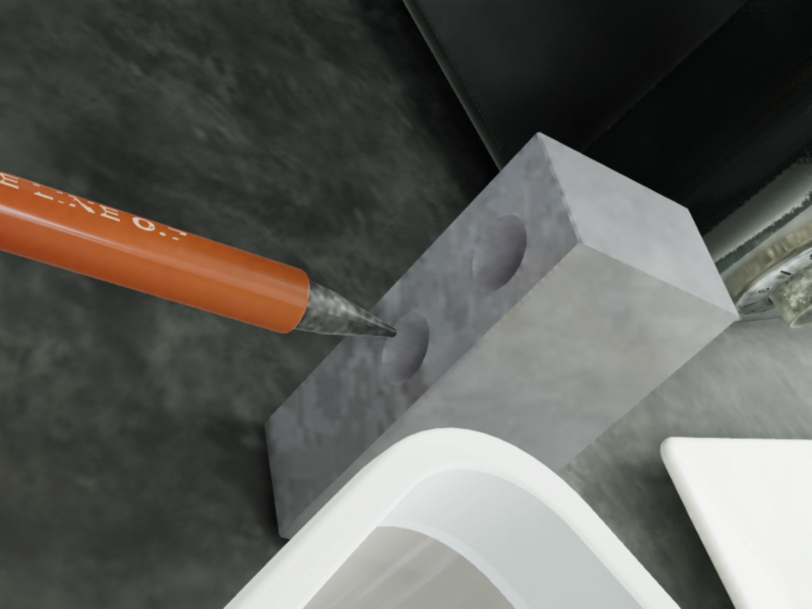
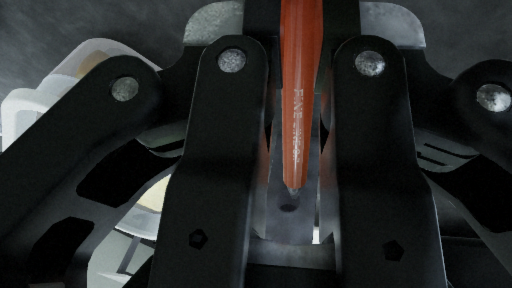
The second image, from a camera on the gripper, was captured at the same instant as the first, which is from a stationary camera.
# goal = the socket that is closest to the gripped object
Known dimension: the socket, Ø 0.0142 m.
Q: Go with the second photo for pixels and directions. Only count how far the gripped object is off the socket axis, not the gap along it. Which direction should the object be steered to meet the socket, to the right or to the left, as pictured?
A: It should be steered to the left.
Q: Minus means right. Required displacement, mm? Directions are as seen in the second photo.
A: 3.7 mm
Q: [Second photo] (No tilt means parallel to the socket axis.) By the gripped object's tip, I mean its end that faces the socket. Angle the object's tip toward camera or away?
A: away
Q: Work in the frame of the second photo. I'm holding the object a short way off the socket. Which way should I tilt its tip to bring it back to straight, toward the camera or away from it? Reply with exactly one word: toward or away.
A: away
